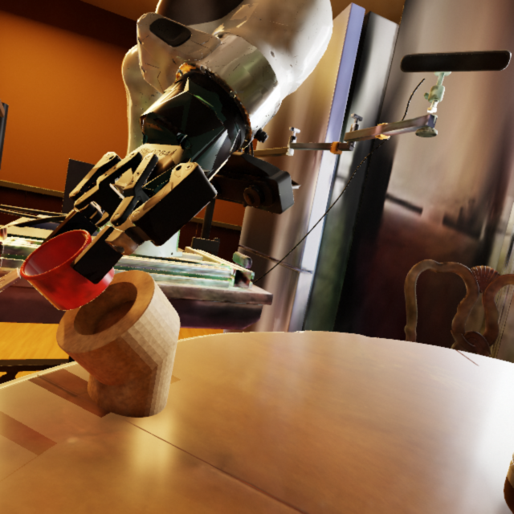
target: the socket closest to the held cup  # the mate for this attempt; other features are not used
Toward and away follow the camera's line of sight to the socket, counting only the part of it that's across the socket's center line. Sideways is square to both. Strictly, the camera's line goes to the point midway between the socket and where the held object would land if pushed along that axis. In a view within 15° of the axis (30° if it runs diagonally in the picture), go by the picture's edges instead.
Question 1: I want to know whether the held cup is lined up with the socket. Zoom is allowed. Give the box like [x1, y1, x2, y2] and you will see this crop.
[0, 220, 150, 370]
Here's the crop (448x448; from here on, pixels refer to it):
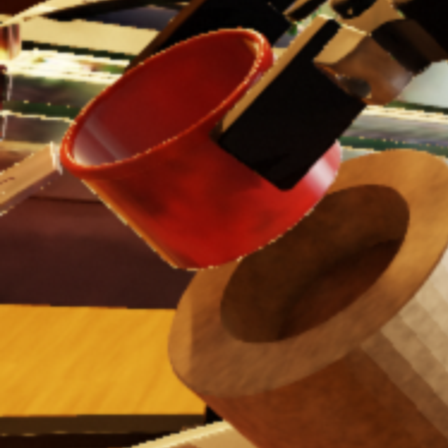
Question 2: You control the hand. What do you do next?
Move the held cup 1.1 mm right and 25.3 mm to the near side. Then slide it straight in.
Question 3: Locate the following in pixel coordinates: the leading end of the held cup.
(253, 196)
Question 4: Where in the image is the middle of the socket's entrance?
(315, 258)
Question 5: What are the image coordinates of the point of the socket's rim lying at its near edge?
(354, 301)
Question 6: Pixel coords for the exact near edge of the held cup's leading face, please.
(286, 233)
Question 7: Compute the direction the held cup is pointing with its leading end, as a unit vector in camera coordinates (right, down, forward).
[0.29, 0.73, 0.62]
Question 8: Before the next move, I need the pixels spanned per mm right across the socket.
4.4
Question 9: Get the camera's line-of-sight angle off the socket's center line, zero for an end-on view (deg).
58.4°
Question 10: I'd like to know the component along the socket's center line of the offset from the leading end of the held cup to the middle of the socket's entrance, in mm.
10.7 mm
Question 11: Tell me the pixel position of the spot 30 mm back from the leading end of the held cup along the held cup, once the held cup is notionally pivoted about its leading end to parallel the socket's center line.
(177, 111)
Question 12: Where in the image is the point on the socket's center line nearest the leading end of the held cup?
(290, 230)
